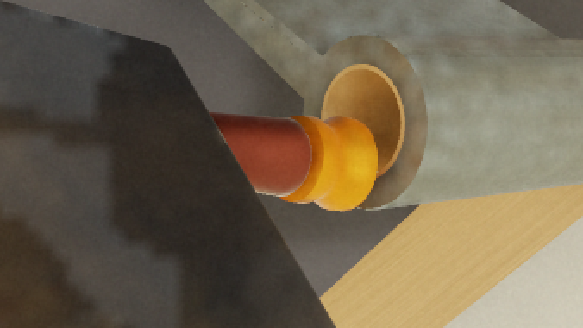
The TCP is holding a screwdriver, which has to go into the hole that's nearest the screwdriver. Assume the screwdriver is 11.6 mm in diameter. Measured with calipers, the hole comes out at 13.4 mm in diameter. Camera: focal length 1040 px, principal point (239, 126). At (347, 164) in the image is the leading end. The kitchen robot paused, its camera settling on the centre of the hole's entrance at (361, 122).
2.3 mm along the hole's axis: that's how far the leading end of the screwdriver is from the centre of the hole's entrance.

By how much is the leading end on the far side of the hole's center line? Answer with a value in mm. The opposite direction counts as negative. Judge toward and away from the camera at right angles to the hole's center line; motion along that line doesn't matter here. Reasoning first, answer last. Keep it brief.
Leading end at (347, 164), hole at (361, 122)
Gap along the axis ≈ 2.3 mm
Pushed straight in, it lands at (360, 163)
Its miss has a component of 3.4 px away from the camera
Scale that way ≈ 5.68 px/mm
Offset = 3.4 / 5.68 = 0.6 mm
So: 0.6
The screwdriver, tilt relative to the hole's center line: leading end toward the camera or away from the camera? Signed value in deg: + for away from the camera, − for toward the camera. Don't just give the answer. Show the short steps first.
If it were straight, the screwdriver would be seen about 45° from end-on
It's seen about 47° from end-on
Its back end leans 47 - 45 = 2° away from the camera, so its leading end points toward the camera
So: -2
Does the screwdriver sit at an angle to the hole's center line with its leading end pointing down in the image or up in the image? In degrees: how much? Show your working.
Leading end at (347, 164)
10 mm back along its center line: (286, 157)
If it were straight, that would be at (287, 169)
The difference has a component of 12.3 px up in the image
At about 8.43 px/mm, that's 12.3 / 8.43 = 1.5 mm
Its back end leans asin(1.5 / 10) = 9° that way, so its leading end points down in the image
So: 9° down
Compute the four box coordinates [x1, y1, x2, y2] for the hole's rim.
[324, 68, 401, 175]
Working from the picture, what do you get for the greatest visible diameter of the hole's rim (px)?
107
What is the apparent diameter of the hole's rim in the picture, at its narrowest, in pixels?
77
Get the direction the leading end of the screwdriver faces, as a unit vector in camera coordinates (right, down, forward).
[0.79, 0.11, 0.60]
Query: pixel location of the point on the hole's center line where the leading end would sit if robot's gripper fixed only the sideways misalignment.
(348, 122)
